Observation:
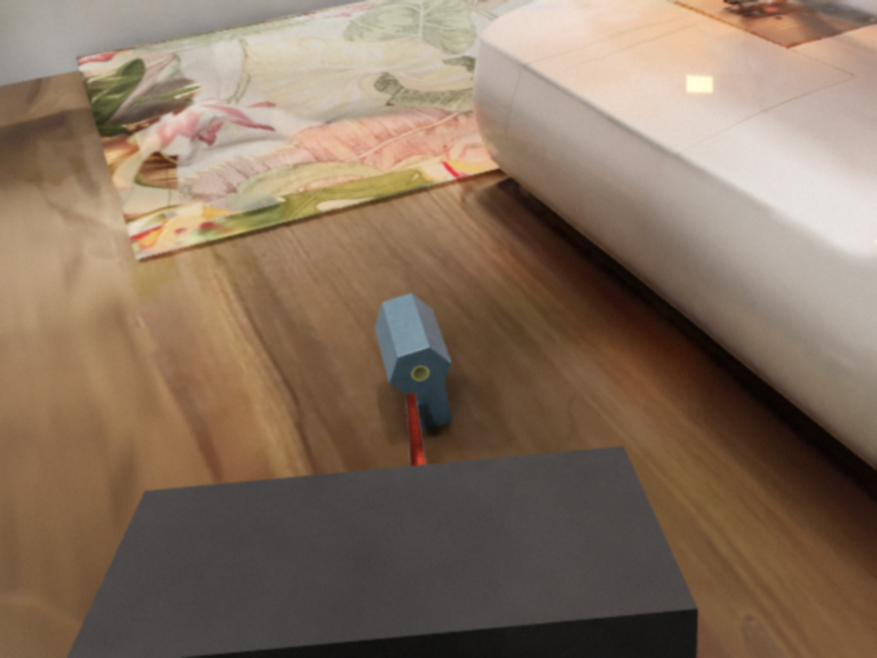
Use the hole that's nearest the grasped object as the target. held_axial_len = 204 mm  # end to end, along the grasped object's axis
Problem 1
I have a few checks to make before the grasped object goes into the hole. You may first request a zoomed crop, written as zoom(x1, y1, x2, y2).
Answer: zoom(310, 310, 450, 450)
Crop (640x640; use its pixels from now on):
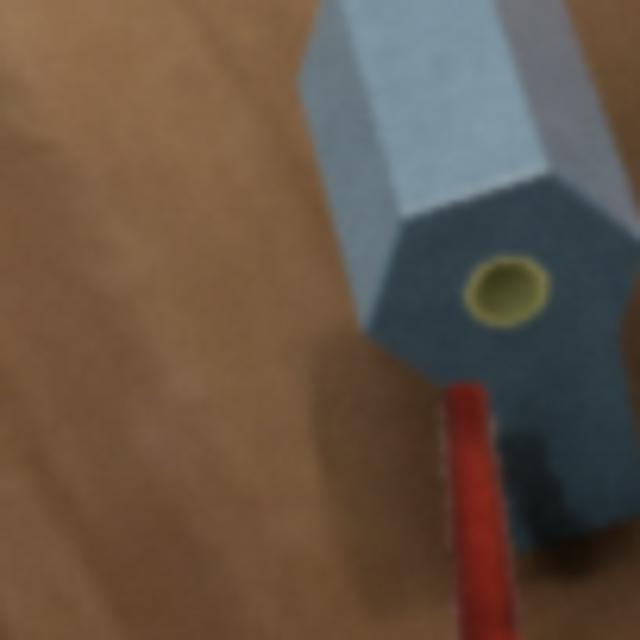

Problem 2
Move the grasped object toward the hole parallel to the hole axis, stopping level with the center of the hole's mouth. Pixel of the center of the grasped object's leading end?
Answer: (439, 306)

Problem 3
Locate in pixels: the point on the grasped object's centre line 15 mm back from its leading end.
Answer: (476, 539)

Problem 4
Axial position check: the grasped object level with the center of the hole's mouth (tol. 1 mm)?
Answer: No

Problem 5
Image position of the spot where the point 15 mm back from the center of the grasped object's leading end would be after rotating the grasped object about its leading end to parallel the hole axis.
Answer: (503, 530)

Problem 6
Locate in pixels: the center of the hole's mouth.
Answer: (507, 291)

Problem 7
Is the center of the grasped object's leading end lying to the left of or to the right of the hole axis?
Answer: Left

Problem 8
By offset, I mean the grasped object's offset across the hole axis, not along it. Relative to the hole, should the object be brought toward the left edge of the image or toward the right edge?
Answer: It should be brought toward the right edge.

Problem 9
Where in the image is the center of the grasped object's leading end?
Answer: (464, 392)

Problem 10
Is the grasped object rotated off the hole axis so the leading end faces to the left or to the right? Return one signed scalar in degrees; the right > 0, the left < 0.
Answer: 8

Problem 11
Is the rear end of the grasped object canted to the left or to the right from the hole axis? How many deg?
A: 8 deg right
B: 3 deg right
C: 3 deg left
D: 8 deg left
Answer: D

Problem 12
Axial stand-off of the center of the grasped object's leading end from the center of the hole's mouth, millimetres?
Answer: 9.9 mm
